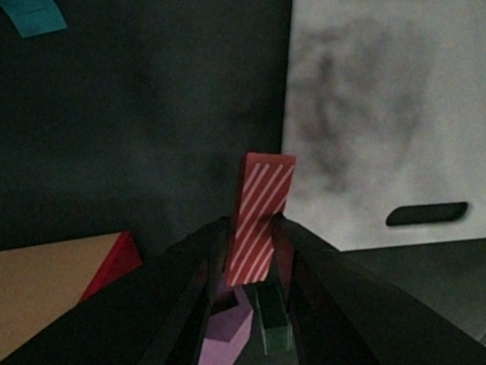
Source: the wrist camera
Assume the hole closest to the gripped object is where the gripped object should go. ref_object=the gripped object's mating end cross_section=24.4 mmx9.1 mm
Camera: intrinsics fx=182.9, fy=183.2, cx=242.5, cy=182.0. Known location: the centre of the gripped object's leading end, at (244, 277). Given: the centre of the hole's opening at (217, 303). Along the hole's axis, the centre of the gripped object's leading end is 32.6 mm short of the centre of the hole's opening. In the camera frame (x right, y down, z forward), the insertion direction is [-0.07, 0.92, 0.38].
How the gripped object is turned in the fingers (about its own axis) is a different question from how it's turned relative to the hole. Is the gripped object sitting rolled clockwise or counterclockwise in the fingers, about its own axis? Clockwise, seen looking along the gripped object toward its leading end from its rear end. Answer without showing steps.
Counterclockwise

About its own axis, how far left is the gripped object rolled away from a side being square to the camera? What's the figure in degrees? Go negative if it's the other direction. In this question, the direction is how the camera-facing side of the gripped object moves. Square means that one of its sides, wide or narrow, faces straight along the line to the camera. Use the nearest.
-28

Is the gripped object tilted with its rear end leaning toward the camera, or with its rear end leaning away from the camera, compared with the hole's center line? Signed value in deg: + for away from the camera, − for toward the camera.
-1

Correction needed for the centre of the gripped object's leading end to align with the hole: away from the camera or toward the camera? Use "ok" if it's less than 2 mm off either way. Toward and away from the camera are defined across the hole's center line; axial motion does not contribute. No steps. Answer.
Away

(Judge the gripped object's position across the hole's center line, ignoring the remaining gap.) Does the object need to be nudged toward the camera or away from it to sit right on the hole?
Away from it

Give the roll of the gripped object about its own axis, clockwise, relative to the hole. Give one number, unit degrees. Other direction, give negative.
6

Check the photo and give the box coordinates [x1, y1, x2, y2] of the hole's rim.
[196, 290, 238, 319]

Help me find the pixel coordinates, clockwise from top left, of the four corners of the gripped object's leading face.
(223, 274), (259, 268), (265, 280), (226, 287)

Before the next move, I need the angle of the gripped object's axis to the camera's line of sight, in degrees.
40

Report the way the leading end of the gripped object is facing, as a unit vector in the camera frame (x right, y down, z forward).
[-0.14, 0.91, 0.40]

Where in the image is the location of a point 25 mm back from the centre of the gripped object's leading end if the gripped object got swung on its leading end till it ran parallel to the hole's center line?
(247, 245)

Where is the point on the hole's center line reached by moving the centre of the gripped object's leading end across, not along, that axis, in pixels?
(218, 269)

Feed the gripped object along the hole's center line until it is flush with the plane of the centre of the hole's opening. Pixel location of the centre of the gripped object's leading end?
(240, 312)
